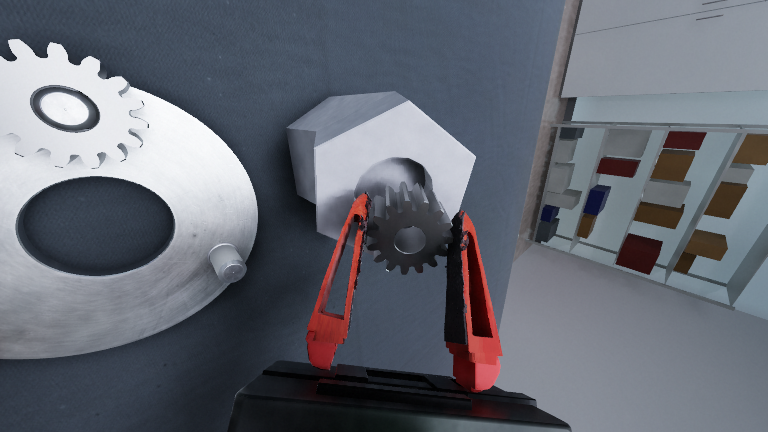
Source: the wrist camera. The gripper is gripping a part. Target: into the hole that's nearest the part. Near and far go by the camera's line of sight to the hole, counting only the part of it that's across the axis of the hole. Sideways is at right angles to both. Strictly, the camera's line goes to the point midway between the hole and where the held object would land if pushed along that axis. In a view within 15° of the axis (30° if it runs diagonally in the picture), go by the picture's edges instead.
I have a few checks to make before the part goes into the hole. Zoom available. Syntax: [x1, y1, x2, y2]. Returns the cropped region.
[310, 130, 480, 300]
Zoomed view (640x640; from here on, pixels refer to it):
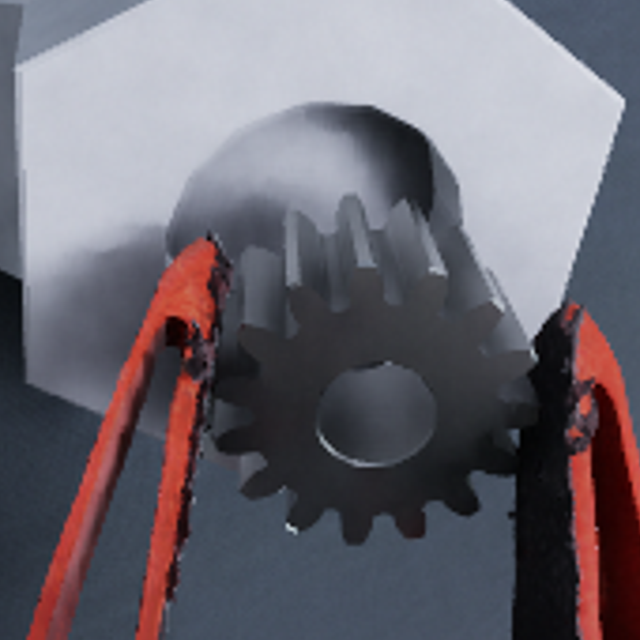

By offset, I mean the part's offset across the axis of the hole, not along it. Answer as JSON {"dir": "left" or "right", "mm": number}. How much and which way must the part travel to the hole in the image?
{"dir": "left", "mm": 1}

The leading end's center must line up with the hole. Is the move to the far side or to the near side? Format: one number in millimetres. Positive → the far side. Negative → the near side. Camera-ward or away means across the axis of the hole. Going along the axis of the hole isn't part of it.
-13

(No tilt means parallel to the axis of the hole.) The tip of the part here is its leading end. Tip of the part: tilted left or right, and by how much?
Right by 6.3°

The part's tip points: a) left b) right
b

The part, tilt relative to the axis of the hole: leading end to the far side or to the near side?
Far side

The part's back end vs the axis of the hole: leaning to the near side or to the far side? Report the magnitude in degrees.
Near side, 10.5 deg
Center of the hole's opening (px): [317, 247]
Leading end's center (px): [359, 326]
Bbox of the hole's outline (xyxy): [165, 102, 463, 370]
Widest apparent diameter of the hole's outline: 303 px
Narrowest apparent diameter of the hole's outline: 258 px
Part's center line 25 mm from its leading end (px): [375, 414]
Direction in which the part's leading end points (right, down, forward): [-0.01, -0.45, 0.89]
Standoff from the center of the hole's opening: 5 mm
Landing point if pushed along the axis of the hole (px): [351, 308]
